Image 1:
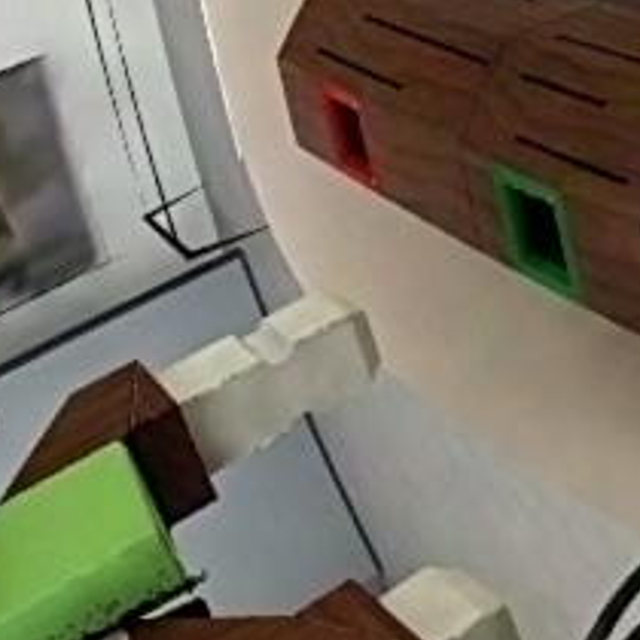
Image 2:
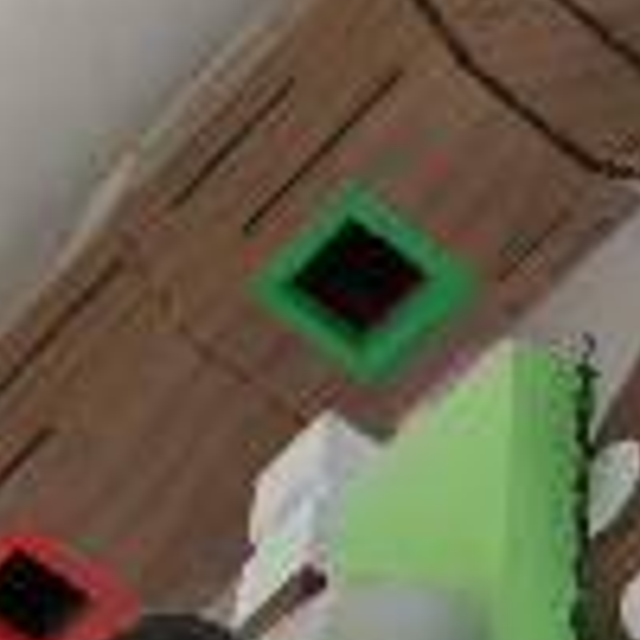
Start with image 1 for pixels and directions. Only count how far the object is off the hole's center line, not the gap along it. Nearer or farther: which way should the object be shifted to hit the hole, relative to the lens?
Nearer
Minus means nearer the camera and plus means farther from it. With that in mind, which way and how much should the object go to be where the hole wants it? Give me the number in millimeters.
-2.1 mm
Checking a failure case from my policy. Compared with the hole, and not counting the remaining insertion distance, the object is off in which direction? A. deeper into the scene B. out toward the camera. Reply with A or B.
A
